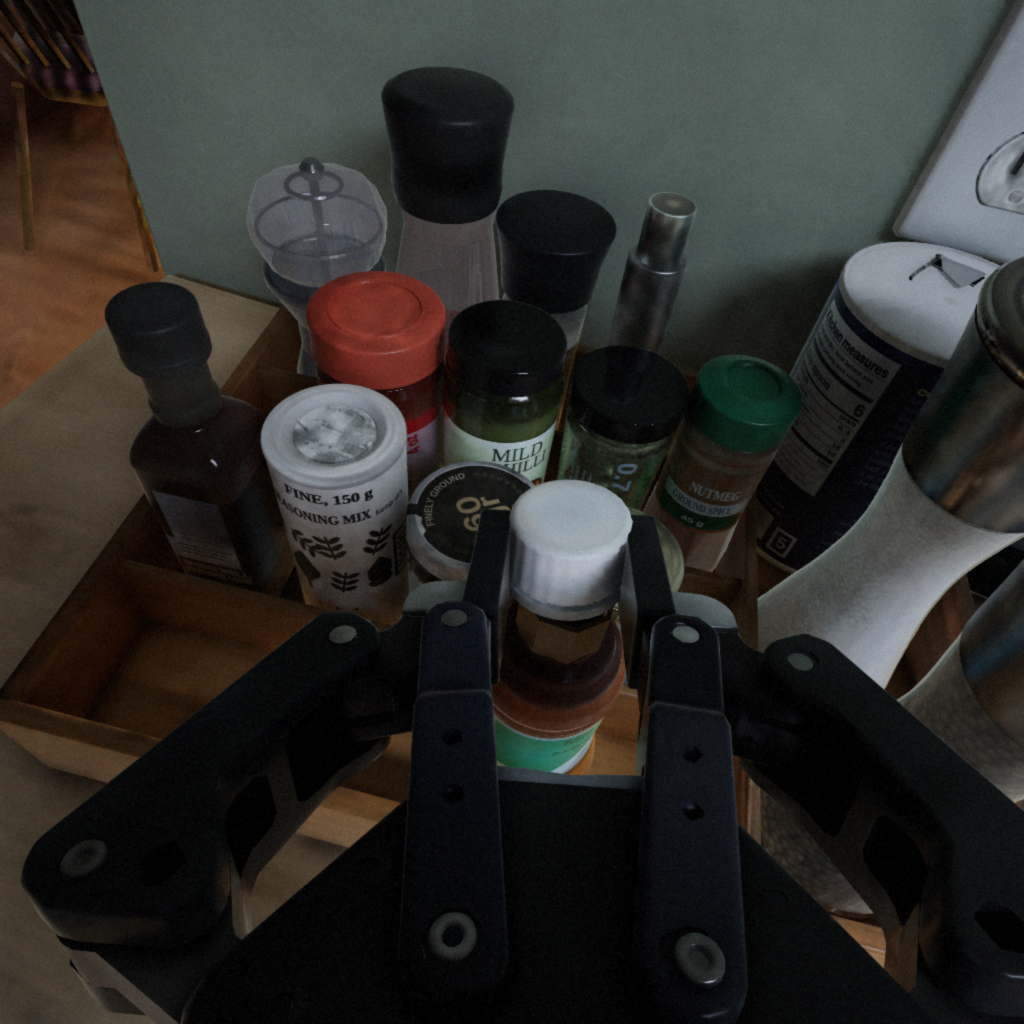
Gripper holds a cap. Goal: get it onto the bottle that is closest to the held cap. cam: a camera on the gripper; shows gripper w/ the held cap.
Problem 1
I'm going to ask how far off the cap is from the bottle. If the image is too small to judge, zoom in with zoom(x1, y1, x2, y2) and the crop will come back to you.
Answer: zoom(410, 440, 650, 680)
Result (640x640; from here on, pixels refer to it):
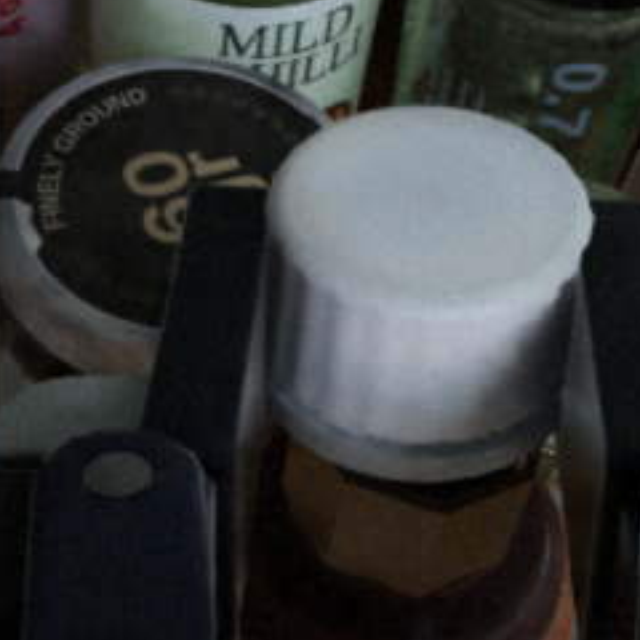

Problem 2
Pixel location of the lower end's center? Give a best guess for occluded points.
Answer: (414, 358)

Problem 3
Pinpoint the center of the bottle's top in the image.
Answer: (428, 395)

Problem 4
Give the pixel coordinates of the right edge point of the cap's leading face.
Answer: (579, 389)

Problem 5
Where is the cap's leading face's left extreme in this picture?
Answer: (255, 327)

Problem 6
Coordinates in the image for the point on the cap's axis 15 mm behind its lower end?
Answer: (425, 235)

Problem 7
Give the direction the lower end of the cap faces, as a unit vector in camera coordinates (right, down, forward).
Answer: [-0.01, 0.76, 0.65]

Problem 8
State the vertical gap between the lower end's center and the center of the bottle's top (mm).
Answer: 5.8 mm

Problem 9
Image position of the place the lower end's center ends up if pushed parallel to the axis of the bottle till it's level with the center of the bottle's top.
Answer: (405, 391)

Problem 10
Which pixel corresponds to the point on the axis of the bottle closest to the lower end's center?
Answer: (438, 362)

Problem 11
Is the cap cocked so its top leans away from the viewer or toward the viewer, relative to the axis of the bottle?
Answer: Away

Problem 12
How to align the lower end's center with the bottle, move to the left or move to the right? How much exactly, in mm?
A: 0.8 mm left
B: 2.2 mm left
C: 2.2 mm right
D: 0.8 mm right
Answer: C

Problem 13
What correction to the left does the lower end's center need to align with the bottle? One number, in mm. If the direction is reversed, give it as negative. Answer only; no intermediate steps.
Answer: -2.2
